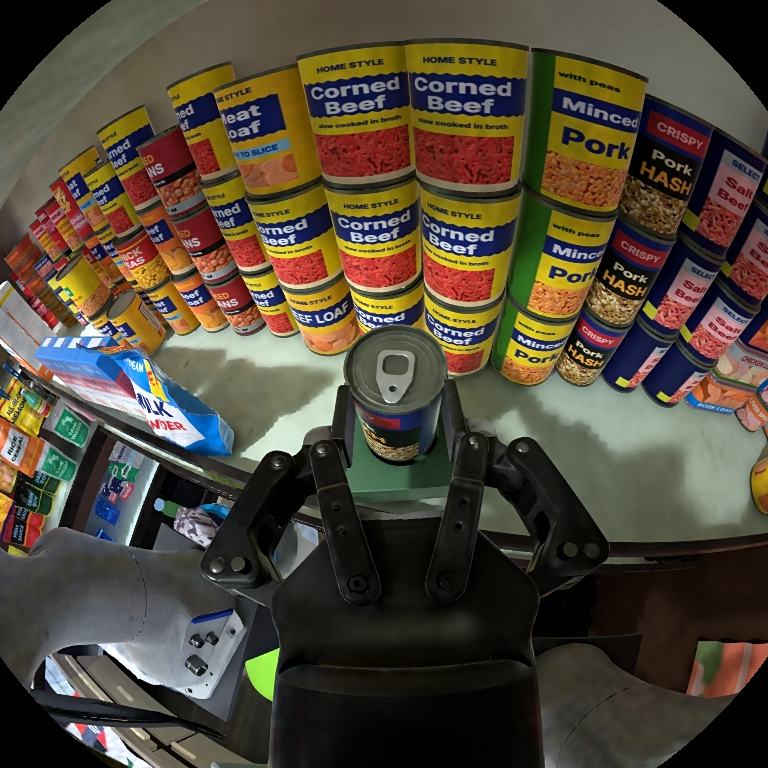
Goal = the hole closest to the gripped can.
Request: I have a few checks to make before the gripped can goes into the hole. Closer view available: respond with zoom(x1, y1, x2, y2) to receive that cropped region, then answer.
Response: zoom(310, 310, 480, 480)
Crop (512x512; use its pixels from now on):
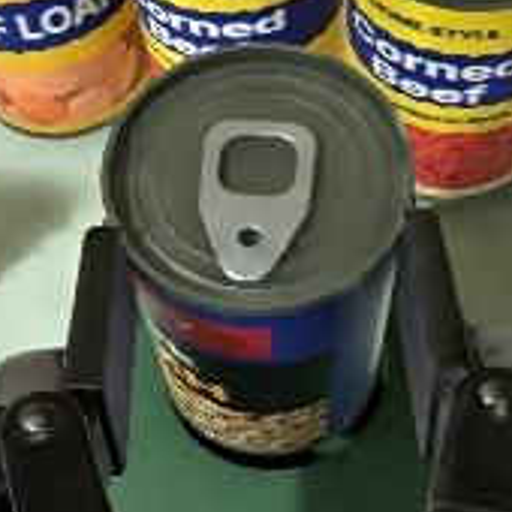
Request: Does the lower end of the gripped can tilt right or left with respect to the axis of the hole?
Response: left
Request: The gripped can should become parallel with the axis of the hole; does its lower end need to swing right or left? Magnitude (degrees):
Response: 3° right
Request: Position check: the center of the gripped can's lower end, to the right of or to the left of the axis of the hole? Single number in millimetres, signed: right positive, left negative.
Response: -0.6
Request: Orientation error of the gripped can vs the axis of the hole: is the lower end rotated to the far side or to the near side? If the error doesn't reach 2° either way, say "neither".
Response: far side
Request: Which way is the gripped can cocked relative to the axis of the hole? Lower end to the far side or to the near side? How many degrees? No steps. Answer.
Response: 3° to the far side
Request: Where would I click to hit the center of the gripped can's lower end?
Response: (270, 349)
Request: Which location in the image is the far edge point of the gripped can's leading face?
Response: (252, 254)
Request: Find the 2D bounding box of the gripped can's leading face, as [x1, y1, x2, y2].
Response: [161, 252, 380, 455]
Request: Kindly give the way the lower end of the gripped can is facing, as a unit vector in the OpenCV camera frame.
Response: [0.07, 0.49, 0.87]
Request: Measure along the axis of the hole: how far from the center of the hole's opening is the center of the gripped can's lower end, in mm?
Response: 7.3 mm
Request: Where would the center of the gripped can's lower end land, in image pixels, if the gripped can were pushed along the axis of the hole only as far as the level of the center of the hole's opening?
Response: (273, 362)
